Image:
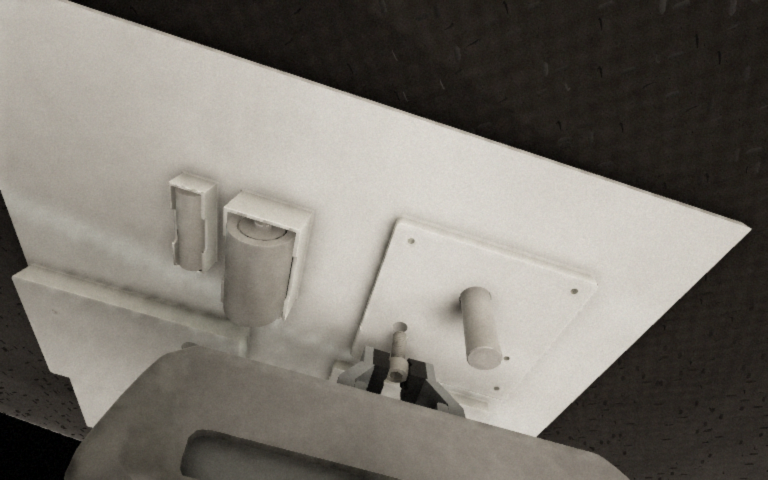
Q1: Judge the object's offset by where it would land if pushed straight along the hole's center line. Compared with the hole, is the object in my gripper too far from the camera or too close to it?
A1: It's too far from the camera.
